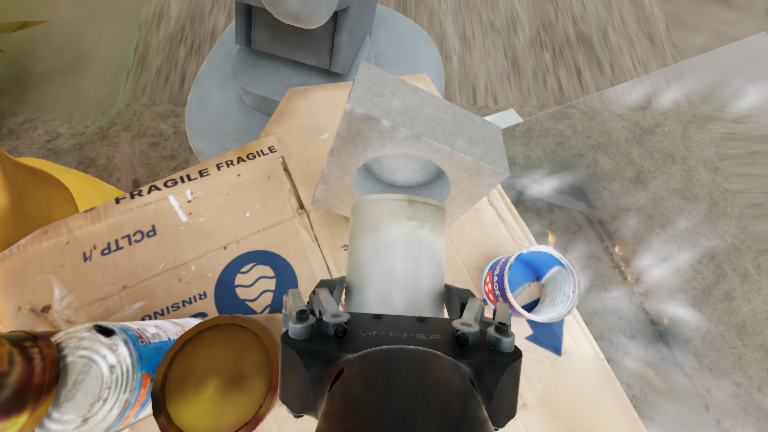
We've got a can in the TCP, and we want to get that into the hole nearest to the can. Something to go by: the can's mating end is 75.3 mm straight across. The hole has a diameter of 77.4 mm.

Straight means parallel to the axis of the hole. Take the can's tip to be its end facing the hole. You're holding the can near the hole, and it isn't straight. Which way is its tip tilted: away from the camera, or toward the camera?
toward

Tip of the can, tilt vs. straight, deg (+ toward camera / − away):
25°

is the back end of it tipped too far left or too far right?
right

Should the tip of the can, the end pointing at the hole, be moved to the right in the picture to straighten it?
Yes

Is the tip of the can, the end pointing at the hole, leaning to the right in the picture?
No

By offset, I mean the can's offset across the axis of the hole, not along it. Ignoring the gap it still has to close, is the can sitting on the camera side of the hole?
No
